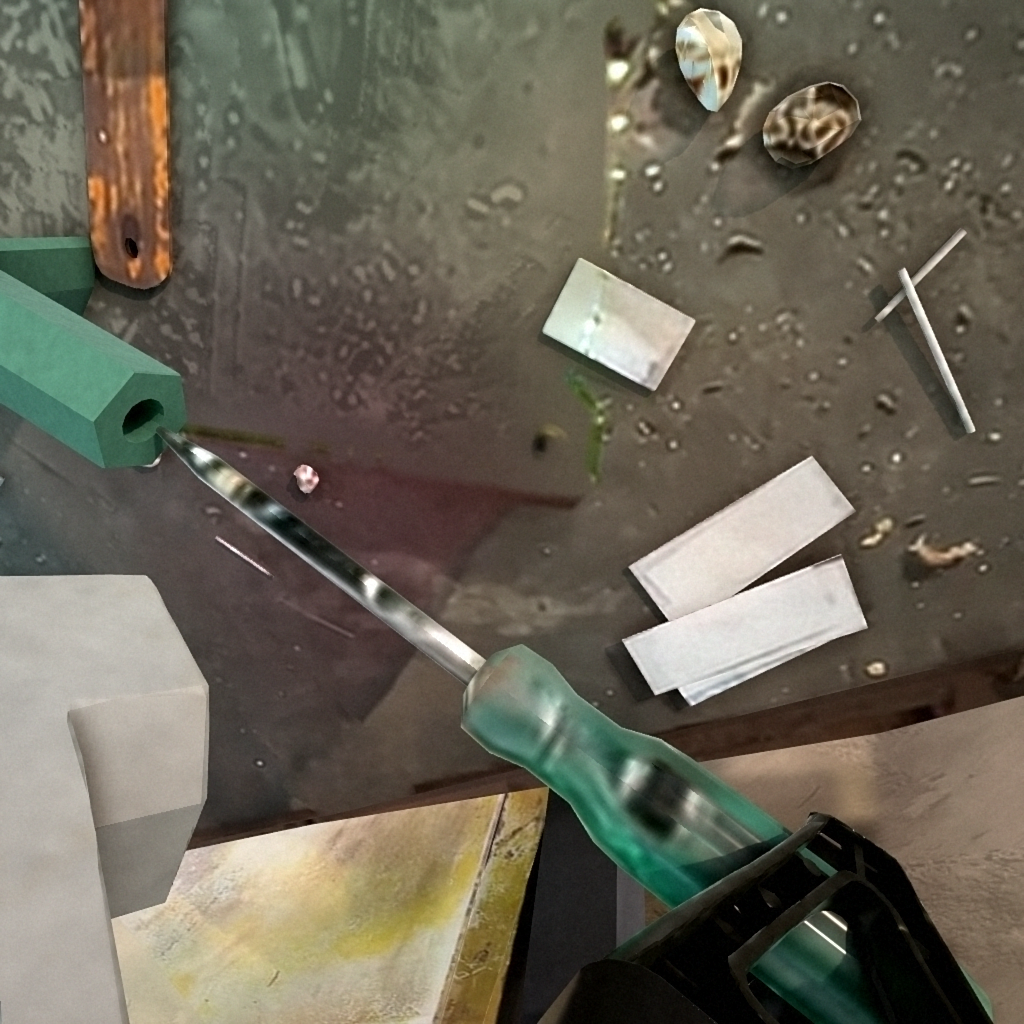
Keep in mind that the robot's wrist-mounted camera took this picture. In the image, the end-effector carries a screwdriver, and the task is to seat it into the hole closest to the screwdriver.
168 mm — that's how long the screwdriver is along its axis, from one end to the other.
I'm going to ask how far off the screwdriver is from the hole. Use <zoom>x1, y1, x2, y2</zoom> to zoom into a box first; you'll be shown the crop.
<zoom>50, 360, 270, 580</zoom>
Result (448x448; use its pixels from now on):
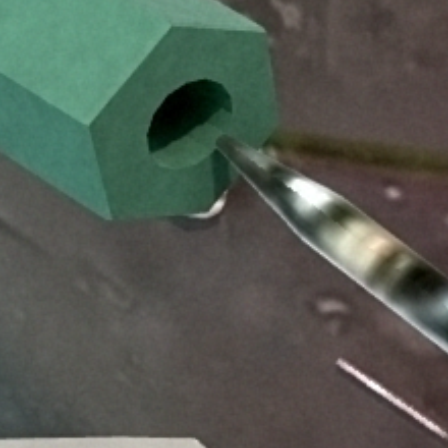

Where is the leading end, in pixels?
(222, 141)

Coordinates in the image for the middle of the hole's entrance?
(190, 124)

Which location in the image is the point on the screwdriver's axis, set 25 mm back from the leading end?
(404, 281)

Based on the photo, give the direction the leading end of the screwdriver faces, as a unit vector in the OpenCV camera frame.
[-0.80, -0.55, 0.26]

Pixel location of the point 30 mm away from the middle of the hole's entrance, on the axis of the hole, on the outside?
(434, 272)

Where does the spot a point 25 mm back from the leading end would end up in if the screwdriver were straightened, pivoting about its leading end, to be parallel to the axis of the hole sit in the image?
(420, 261)

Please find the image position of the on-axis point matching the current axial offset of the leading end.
(199, 129)

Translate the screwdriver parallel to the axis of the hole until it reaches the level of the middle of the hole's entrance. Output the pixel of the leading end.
(213, 136)

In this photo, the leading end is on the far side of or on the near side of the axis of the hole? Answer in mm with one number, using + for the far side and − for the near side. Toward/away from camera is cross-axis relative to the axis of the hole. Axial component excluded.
3.5

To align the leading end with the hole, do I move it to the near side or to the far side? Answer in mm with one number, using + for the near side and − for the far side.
3.5

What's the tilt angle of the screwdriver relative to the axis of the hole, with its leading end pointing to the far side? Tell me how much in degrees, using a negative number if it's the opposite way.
1

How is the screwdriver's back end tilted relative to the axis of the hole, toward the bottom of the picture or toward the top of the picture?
Down

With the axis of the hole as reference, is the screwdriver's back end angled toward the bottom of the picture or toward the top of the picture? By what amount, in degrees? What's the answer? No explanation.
Down, 5°
